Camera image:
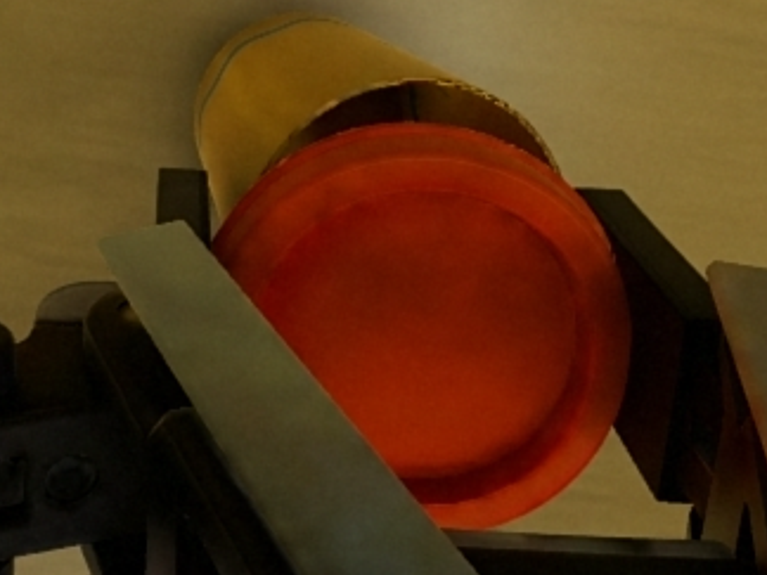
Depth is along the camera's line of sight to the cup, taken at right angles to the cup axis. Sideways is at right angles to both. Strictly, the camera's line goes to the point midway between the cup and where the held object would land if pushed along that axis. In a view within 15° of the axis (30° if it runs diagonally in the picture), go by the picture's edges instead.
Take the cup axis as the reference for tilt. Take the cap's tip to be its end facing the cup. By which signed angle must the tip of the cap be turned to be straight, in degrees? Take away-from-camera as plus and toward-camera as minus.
-6°
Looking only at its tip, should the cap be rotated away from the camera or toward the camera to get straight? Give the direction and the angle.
Toward the camera, 6°
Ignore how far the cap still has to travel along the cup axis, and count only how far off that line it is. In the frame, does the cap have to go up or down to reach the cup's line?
It has to go up in the frame.
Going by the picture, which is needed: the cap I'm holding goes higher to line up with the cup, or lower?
higher
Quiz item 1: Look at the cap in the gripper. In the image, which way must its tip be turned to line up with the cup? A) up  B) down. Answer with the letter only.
B
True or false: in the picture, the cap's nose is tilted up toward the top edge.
True
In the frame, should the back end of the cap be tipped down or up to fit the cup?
up
